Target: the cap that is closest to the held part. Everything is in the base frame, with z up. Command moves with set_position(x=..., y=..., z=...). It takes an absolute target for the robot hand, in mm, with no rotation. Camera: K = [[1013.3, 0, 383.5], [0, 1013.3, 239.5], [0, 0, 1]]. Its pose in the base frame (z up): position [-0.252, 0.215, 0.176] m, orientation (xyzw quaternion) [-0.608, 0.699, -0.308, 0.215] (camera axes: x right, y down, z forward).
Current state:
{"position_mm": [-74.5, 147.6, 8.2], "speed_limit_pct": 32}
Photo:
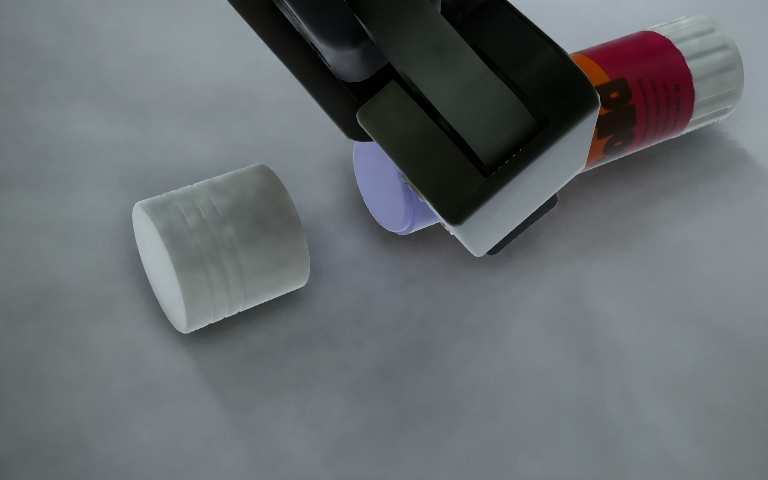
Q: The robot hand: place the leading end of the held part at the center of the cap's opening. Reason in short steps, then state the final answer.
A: Now at [-74.5, 147.6, 8.2]
Move by [-9.6, 23.7, -1.9]
x: -74.5 - 9.6 = -84.1
y: 147.6 + 23.7 = 171.3
z: 8.2 - 1.9 = 6.3
Answer: set_position(x=-84.1, y=171.3, z=6.3)
